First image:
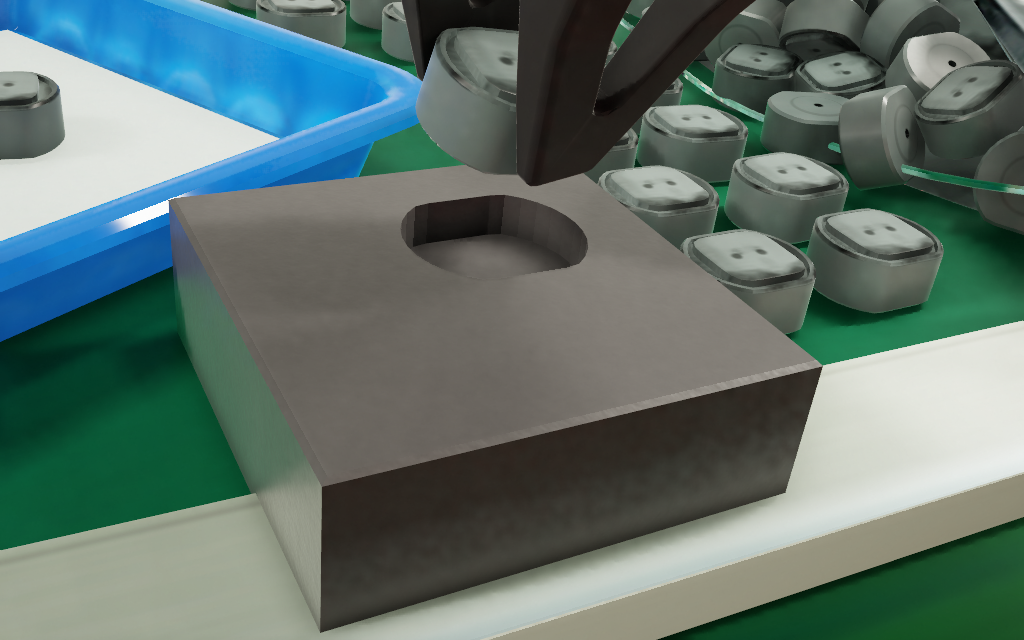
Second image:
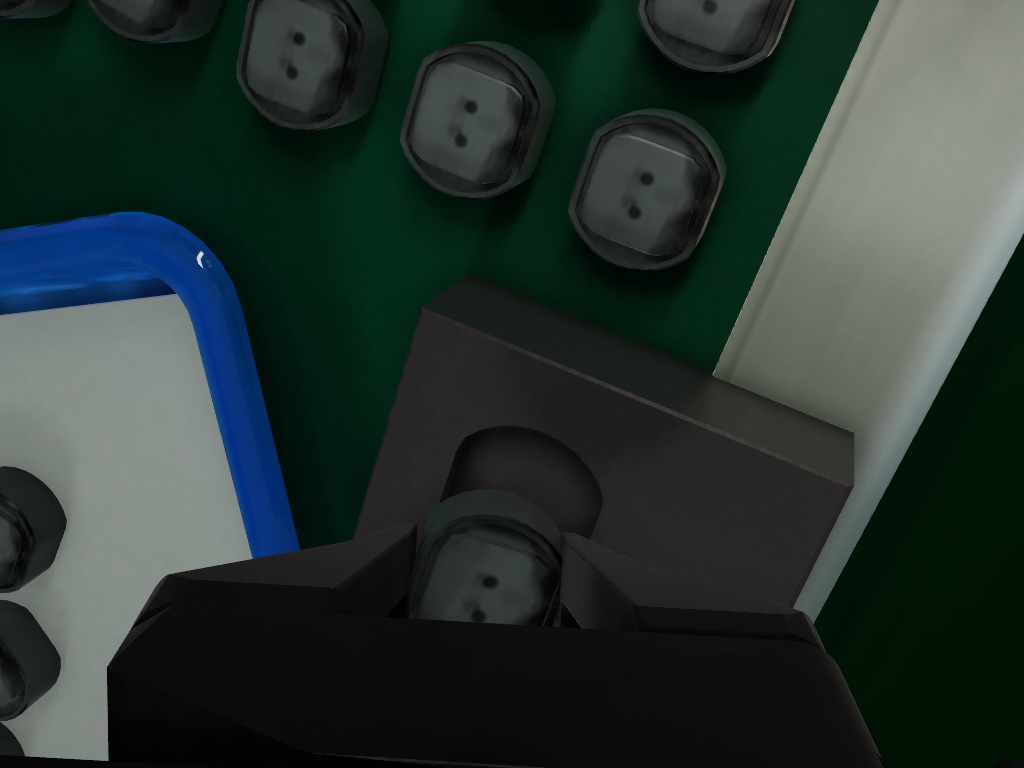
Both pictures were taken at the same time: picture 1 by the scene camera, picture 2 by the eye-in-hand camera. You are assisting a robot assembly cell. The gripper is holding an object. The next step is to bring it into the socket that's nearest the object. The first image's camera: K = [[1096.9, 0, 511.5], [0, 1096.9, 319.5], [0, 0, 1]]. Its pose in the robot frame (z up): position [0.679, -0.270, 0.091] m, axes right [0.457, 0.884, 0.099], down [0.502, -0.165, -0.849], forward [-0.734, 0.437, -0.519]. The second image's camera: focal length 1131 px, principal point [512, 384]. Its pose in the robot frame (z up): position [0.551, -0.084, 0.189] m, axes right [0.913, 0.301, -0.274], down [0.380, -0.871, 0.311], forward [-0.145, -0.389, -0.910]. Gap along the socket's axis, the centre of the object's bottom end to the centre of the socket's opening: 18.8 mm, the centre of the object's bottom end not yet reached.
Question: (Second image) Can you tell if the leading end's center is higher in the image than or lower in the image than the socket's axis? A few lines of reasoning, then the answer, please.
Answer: Leading end at [486, 563], socket at [517, 508]
Gap along the axis ≈ 18.8 mm
Pushed straight in, it lands at [516, 517]
Its miss has a component of 9.6 px down in the image
Scale that way ≈ 4.87 px/mm
Offset = 9.6 / 4.87 = 2.0 mm
Answer: lower
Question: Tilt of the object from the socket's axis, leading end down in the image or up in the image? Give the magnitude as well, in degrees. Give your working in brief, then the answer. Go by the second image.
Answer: Leading end at [486, 563]
10 mm back along its center line: [485, 589]
If it were straight, that would be at [468, 591]
The difference has a component of 3.6 px up in the image
At about 5.43 px/mm, that's 3.6 / 5.43 = 0.7 mm
Its rear end leans asin(0.7 / 10) = 4° that way, so its leading end points down in the image
Answer: down, 4°
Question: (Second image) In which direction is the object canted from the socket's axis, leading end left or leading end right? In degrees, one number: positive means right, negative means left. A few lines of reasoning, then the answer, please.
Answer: Leading end at [486, 563]
10 mm back along its center line: [485, 589]
If it were straight, that would be at [468, 591]
The difference has a component of 15.7 px right
At about 5.89 px/mm, that's 15.7 / 5.89 = 2.7 mm
Its rear end leans asin(2.7 / 10) = 16° that way, so its leading end points left
Answer: -16
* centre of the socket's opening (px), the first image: [494, 234]
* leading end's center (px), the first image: [495, 135]
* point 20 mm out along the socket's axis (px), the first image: [505, 126]
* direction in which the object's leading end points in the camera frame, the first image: [-0.33, 0.72, 0.61]
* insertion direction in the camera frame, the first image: [-0.10, 0.85, 0.52]
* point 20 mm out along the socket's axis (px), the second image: [486, 556]
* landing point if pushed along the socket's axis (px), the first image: [485, 236]
